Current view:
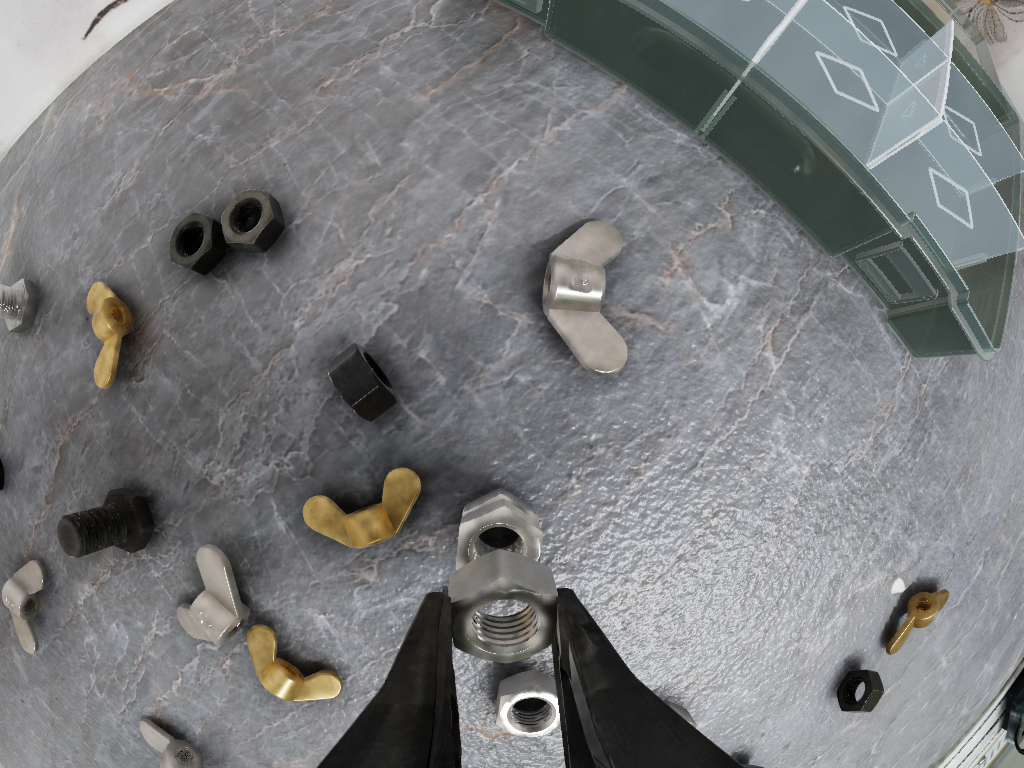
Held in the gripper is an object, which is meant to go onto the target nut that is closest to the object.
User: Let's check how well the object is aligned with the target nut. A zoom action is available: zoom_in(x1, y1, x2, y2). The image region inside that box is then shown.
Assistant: zoom_in(380, 440, 620, 680)
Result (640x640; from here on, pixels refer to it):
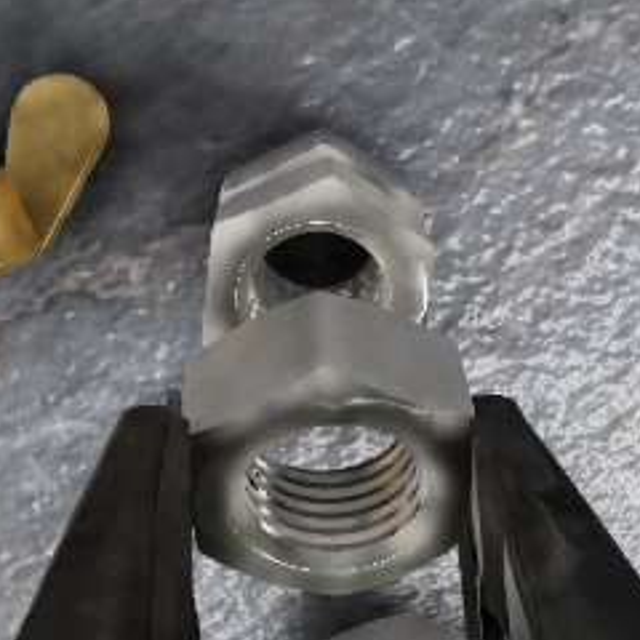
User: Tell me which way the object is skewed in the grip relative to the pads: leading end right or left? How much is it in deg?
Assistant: 0°
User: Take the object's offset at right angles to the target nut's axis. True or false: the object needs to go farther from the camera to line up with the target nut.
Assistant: False
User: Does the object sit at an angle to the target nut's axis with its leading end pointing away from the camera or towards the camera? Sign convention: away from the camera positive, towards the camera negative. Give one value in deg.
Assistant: -17
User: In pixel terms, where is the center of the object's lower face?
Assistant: (325, 403)
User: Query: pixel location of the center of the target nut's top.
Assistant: (316, 300)
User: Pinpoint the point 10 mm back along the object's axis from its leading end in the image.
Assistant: (331, 477)
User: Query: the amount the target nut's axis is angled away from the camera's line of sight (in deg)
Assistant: 18°
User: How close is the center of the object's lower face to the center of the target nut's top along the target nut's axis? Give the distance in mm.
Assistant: 20.7 mm
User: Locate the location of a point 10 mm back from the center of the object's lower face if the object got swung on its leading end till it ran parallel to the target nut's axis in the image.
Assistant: (328, 449)
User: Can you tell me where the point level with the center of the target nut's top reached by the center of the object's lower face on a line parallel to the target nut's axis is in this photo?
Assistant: (320, 328)
